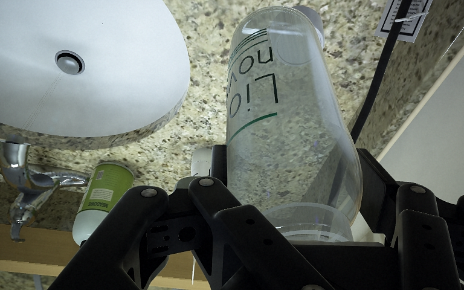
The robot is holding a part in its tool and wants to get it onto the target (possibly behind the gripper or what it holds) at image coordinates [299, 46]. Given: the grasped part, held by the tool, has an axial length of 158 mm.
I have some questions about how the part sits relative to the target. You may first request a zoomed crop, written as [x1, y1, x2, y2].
[180, 0, 380, 200]
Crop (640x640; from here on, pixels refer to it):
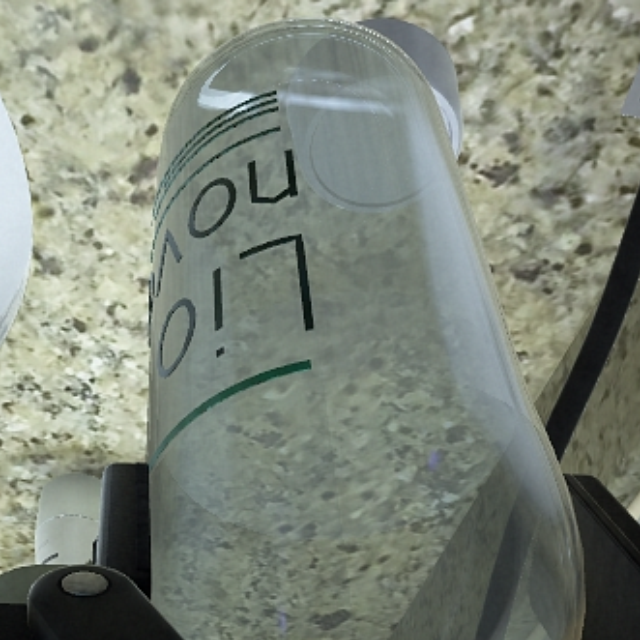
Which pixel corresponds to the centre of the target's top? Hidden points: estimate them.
(380, 148)
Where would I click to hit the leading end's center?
(298, 142)
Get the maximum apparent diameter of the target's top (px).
166
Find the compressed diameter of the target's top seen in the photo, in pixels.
139
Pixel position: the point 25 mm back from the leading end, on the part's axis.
(308, 217)
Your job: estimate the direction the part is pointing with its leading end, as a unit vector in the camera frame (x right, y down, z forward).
[0.00, -0.74, 0.67]
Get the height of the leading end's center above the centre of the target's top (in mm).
3.7
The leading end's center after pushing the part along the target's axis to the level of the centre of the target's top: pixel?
(297, 133)
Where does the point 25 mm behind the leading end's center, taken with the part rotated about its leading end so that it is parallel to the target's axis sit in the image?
(306, 214)
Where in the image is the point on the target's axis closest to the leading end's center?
(382, 157)
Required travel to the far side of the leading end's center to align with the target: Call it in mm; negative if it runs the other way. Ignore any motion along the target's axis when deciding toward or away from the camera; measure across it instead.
7.3
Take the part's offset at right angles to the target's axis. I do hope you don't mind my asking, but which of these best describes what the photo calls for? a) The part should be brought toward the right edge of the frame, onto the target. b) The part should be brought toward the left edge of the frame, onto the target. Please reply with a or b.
a
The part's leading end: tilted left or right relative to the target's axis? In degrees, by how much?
0.6° left
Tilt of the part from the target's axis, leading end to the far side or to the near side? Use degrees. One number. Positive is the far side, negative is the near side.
-1.4
